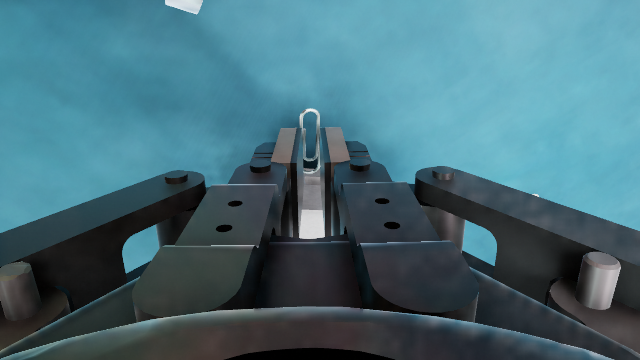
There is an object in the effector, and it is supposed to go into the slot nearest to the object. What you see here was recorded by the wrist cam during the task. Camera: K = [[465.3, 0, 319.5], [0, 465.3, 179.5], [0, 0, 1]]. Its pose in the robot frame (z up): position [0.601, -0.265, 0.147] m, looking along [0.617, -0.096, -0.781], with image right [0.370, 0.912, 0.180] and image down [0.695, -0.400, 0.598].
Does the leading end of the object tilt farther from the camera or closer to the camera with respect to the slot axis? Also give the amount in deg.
4° closer
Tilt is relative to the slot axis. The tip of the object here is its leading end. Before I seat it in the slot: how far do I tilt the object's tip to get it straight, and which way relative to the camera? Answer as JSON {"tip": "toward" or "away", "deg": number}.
{"tip": "away", "deg": 4}
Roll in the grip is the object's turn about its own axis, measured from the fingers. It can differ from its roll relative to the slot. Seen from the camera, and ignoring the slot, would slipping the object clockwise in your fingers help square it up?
Yes
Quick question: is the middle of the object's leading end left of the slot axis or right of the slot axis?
left
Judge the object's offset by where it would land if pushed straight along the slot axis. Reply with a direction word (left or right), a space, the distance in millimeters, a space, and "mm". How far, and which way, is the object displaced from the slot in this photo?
left 3.7 mm
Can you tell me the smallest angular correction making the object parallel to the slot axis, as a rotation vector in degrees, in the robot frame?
[2, 9, -10]
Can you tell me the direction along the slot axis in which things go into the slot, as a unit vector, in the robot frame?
[0.80, -0.53, -0.29]
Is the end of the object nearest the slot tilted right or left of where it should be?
right
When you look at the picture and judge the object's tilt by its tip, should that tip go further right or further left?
The tip should go further left.
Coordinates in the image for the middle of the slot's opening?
(317, 180)
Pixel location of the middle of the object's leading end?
(309, 173)
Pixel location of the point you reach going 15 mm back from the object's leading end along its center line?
(310, 140)
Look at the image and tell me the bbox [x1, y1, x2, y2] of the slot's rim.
[304, 176, 331, 185]
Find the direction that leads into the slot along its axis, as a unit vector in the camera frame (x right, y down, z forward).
[-0.24, 0.59, 0.77]
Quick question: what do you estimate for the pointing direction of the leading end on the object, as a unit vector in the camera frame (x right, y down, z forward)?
[-0.04, 0.71, 0.71]
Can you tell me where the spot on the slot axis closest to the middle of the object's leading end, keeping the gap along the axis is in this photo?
(320, 175)
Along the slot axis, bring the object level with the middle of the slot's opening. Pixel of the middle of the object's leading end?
(307, 178)
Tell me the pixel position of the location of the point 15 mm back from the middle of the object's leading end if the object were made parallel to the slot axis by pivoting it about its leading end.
(319, 145)
